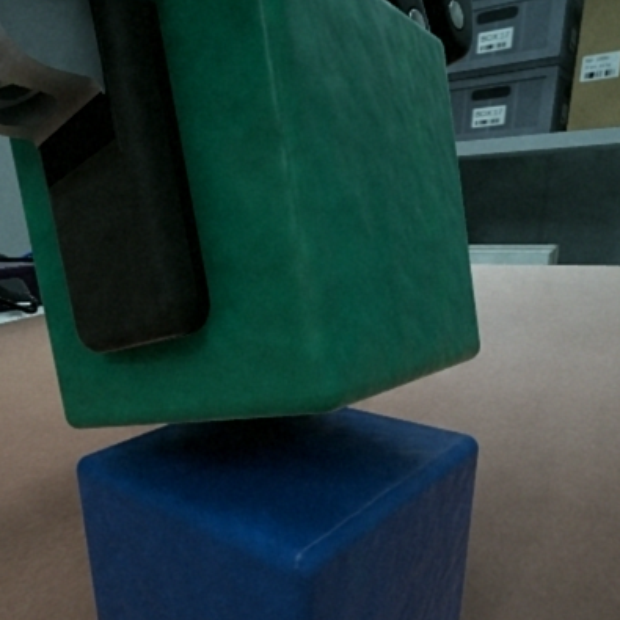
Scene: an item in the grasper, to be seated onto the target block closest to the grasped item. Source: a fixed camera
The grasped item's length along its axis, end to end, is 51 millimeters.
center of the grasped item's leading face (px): (277, 394)
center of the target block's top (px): (276, 445)
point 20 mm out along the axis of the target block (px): (274, 327)
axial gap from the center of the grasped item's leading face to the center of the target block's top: 9.1 mm
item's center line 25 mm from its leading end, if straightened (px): (274, 233)
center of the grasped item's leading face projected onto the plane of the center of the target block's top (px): (278, 446)
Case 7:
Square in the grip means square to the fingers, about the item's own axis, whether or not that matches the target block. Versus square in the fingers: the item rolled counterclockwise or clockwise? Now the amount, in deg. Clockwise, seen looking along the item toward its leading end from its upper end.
6 deg counterclockwise
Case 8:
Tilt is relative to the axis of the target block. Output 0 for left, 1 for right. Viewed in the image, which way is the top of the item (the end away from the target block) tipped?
0
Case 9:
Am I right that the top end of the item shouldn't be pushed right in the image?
No
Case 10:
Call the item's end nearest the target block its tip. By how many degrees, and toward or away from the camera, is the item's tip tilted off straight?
13 degrees, toward the camera.
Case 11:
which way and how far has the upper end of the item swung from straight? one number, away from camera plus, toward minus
+13°
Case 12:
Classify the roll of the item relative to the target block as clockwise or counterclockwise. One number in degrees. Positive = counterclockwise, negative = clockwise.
5
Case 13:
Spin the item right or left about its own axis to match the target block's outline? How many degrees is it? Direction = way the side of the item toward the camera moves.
5 deg left
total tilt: 15 deg
